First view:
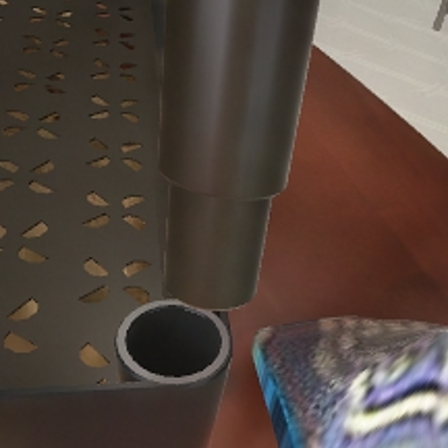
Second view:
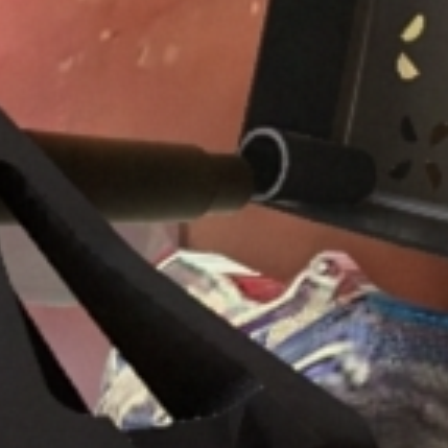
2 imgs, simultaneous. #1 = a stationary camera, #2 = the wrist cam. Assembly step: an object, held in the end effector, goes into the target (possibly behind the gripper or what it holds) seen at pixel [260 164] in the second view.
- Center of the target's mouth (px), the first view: (174, 339)
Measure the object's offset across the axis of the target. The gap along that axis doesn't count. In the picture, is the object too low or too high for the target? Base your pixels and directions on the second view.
It's too low in the picture.
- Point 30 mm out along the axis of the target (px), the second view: (159, 149)
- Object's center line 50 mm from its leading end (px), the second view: (77, 179)
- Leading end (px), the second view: (230, 183)
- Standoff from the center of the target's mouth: 10 mm
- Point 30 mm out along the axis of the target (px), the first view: (184, 173)
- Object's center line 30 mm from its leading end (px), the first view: (235, 70)
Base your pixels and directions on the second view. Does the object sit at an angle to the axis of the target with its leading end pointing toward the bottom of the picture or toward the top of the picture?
Up
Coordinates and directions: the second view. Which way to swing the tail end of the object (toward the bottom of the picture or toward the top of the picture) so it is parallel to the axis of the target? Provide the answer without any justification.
Up
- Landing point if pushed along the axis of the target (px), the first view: (204, 330)
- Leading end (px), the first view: (210, 287)
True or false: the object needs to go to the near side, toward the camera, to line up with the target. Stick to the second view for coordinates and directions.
False
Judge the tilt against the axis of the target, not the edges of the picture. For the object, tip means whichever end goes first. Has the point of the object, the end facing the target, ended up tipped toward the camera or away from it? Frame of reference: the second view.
Away from it
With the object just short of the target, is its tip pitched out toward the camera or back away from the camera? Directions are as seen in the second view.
Back away from the camera
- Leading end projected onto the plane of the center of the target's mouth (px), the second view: (260, 187)
